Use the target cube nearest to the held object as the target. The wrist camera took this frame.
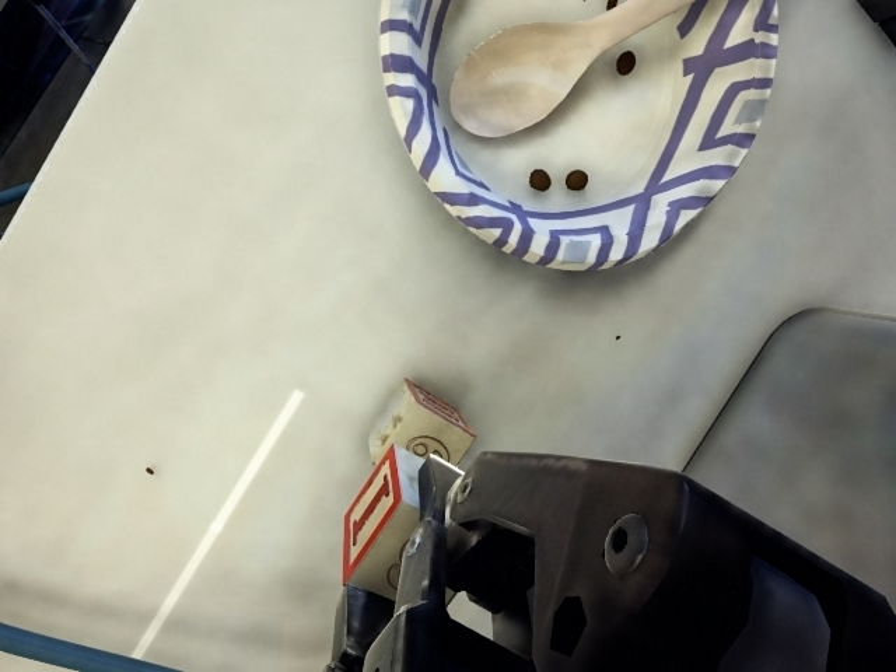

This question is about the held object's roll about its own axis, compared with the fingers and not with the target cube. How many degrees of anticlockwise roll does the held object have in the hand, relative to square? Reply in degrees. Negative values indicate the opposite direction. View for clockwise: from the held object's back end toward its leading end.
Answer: -1.7
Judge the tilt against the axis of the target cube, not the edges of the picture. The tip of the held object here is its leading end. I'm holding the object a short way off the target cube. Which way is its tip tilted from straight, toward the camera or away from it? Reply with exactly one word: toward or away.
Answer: toward
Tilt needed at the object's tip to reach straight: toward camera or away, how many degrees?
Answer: Away, 4.0°
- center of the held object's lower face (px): [408, 498]
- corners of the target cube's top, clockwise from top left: [415, 400], [478, 437], [435, 498], [371, 464]
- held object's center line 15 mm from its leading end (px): [414, 528]
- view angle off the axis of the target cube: 26.9°
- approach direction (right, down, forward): [-0.21, -0.21, 0.96]
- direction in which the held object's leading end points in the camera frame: [-0.19, -0.28, 0.94]
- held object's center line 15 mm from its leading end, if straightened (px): [415, 525]
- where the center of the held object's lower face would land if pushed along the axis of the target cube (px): [396, 454]
